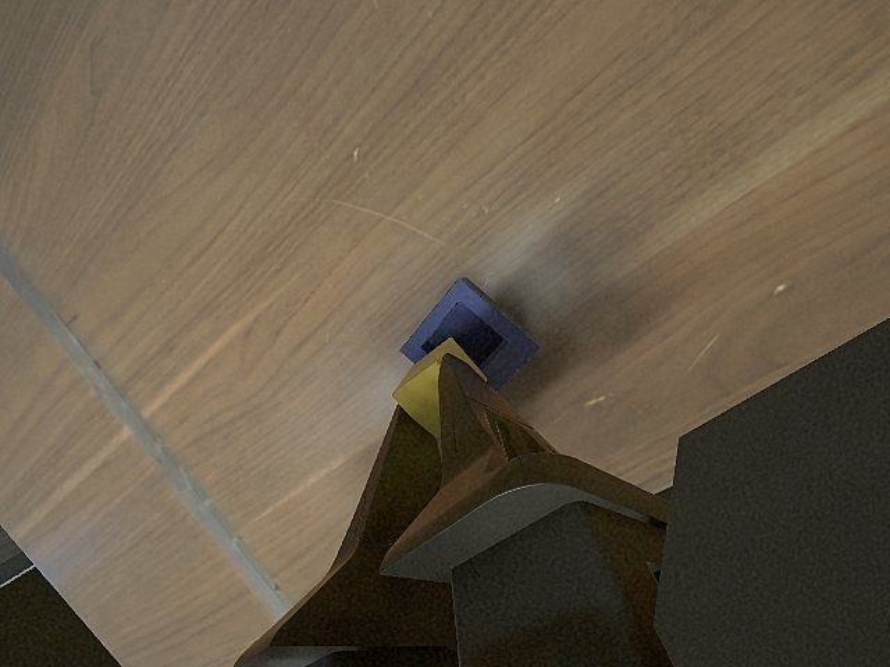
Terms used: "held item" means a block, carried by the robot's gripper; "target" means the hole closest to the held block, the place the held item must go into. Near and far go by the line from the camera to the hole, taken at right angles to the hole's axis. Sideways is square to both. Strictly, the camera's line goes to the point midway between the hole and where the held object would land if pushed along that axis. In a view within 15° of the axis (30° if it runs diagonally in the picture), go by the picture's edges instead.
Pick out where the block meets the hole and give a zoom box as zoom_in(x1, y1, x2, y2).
zoom_in(360, 260, 580, 480)
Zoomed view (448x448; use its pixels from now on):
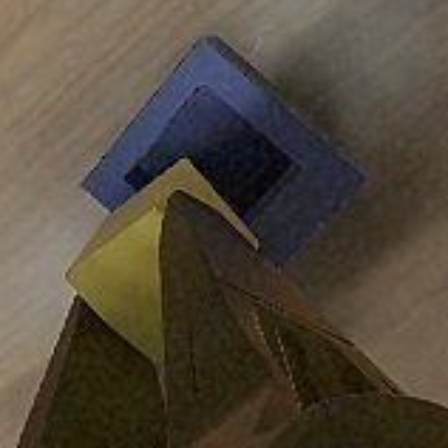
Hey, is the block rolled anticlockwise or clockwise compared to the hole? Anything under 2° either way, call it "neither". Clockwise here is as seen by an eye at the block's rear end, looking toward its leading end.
Clockwise
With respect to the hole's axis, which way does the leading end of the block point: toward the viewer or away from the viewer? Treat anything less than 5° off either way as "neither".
Toward
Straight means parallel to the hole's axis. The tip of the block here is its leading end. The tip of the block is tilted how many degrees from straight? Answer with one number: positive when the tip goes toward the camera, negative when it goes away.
+10°
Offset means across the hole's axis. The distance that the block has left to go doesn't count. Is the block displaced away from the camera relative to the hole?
Yes
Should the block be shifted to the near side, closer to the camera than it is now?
Yes
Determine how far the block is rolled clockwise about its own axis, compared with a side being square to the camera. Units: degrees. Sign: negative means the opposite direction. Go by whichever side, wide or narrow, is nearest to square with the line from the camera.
27
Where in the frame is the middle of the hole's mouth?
[209, 173]
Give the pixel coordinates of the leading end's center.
[180, 229]
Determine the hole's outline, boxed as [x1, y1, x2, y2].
[121, 81, 303, 260]
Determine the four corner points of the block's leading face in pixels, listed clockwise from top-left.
[104, 217], [185, 155], [260, 242], [176, 296]
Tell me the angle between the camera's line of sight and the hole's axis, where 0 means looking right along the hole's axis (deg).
15°
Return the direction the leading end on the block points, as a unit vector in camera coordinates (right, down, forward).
[0.23, -0.35, 0.91]
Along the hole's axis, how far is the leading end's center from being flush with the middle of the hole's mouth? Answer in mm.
Unclear from nearly end-on: probably 0 to 7 mm. A look from the side would help.
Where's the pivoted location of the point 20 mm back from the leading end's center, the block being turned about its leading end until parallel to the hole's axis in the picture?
[163, 263]
